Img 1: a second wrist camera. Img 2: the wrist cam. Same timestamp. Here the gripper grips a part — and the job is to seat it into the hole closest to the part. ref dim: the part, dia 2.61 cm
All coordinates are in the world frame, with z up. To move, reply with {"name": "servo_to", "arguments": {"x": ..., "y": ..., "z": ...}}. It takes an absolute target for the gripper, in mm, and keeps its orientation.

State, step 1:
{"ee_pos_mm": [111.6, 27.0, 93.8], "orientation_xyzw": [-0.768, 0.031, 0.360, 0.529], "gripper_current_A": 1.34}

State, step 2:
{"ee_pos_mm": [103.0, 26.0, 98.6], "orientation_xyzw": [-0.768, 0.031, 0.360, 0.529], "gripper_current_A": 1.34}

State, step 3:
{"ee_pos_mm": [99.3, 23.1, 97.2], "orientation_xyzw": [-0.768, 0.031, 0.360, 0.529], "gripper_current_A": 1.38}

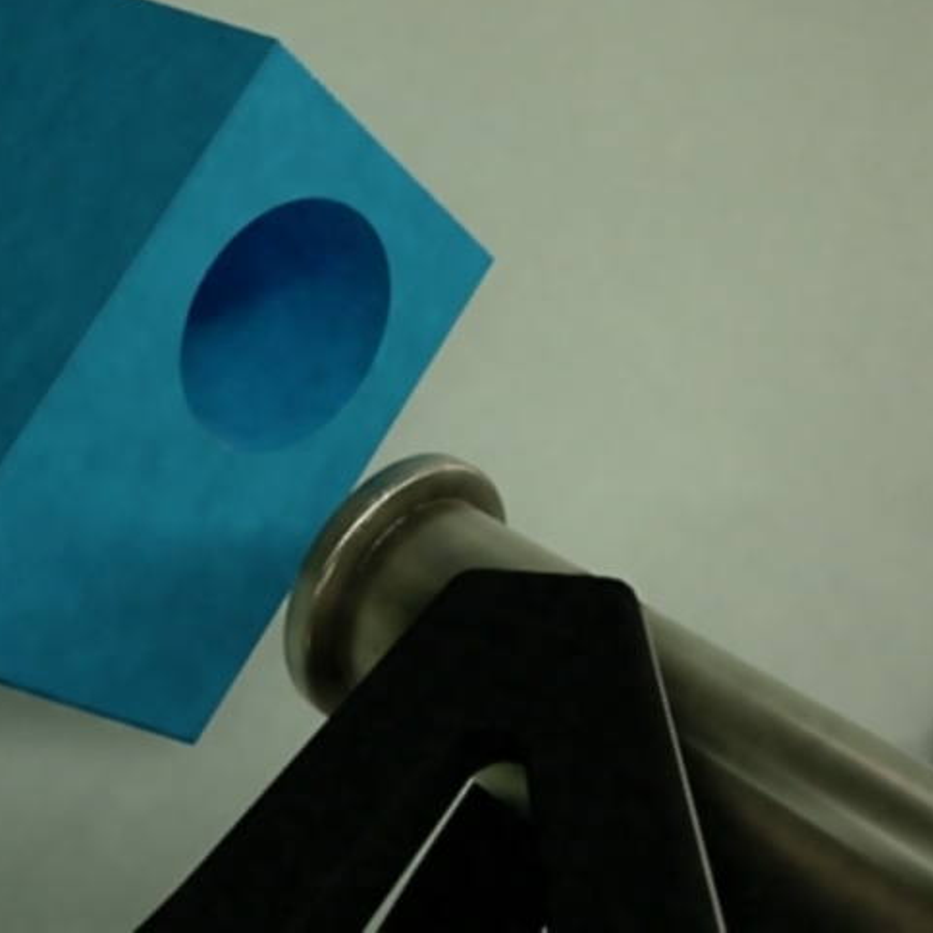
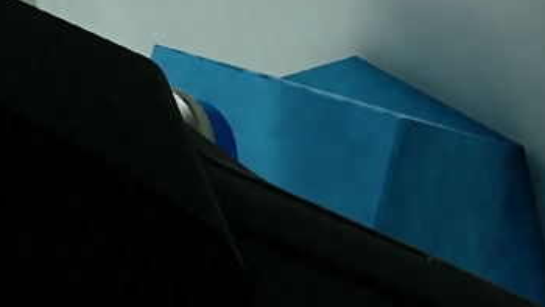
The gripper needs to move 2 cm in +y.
{"name": "servo_to", "arguments": {"x": 99.3, "y": 43.1, "z": 97.2}}
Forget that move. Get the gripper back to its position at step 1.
{"name": "servo_to", "arguments": {"x": 111.6, "y": 27.0, "z": 93.8}}
